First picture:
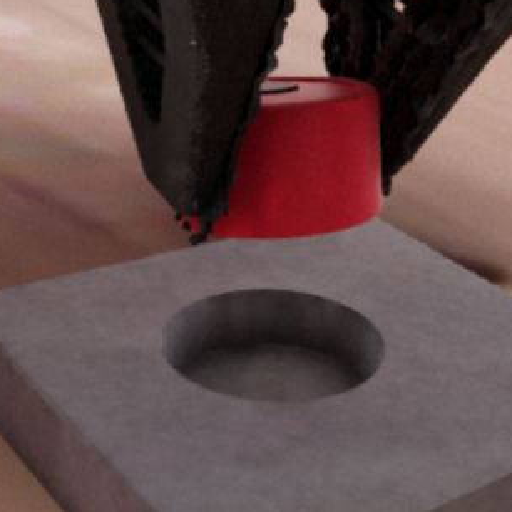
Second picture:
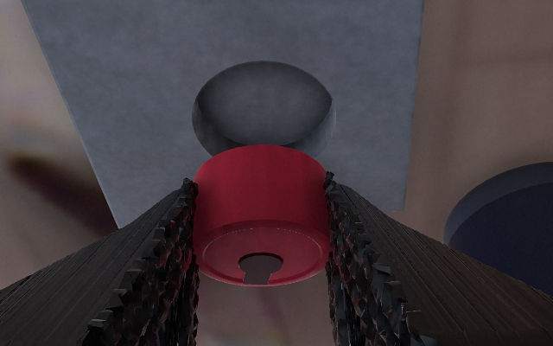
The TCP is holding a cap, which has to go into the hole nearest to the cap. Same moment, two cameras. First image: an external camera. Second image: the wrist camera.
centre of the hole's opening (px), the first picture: (274, 340)
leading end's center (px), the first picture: (281, 212)
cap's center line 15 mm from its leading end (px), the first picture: (274, 116)
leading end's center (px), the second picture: (261, 185)
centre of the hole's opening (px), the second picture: (264, 122)
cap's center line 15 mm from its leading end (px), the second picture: (262, 242)
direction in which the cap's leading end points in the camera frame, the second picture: [-0.03, -0.82, 0.58]
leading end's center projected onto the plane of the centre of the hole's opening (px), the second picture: (262, 123)
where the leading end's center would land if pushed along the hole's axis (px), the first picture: (275, 339)
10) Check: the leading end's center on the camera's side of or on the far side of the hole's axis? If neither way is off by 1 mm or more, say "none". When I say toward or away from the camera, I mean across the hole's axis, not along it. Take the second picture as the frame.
none
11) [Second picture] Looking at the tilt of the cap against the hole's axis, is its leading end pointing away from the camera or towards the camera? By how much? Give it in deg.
towards, 10°
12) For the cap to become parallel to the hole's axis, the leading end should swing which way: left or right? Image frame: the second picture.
right
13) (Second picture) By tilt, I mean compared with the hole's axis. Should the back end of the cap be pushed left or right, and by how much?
Left, 2°
